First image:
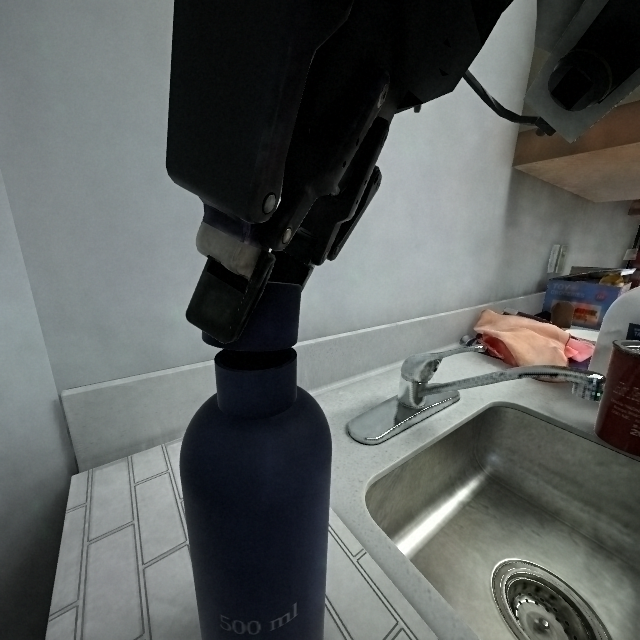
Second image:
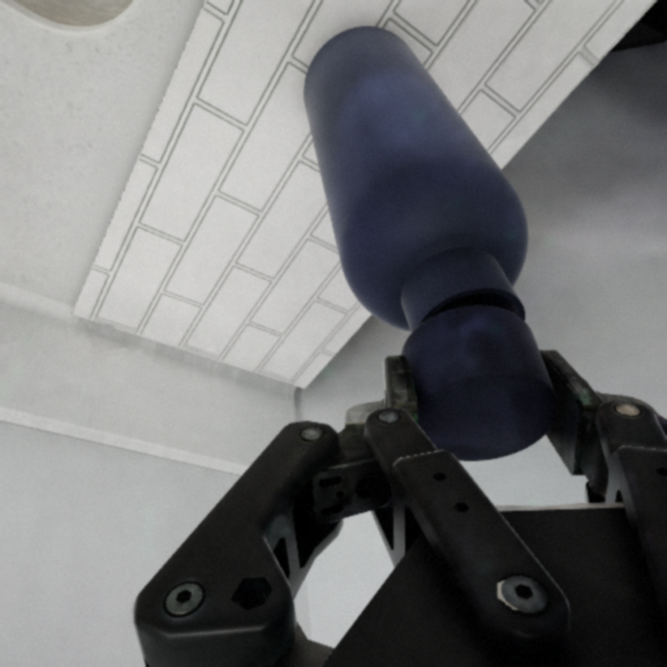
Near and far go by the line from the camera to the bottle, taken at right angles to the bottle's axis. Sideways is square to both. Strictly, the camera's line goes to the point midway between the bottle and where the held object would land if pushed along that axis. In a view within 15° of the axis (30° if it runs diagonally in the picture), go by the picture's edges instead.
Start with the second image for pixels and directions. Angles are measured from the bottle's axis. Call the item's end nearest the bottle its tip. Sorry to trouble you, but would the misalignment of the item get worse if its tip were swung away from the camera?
Yes

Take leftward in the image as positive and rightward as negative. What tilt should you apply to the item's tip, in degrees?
7°

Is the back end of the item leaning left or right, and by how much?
Left, 7°

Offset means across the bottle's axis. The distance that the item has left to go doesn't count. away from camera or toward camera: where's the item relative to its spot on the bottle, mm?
away from camera, 2.7 mm

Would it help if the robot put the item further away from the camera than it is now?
No

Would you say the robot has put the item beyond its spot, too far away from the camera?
Yes

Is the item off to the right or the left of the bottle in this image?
The left
